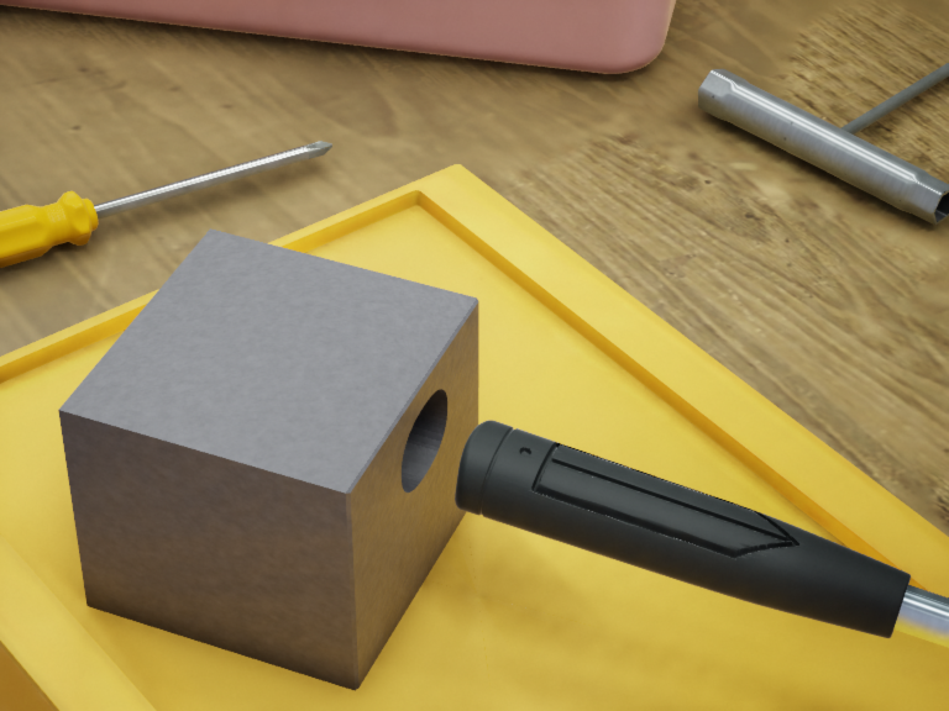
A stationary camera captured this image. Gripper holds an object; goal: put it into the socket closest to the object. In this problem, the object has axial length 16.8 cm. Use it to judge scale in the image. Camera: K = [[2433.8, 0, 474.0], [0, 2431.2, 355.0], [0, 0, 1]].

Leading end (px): (465, 460)
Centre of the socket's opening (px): (424, 440)
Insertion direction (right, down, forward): [-0.92, -0.25, 0.30]
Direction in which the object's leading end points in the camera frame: [-0.93, -0.31, 0.21]
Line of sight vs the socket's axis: 72 degrees
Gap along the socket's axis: 8.7 mm
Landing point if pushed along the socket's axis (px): (421, 448)
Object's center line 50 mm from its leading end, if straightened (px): (725, 533)
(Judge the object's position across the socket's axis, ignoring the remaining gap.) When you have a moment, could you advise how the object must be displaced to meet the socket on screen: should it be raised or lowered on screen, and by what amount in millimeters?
Raised, 1.5 mm
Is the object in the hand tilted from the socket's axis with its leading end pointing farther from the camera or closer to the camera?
Closer
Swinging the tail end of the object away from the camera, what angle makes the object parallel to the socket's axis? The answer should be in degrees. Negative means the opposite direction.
-6
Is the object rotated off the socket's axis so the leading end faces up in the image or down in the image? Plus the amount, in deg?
Up, 3 degrees
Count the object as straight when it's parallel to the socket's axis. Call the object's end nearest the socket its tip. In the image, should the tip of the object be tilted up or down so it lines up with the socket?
down
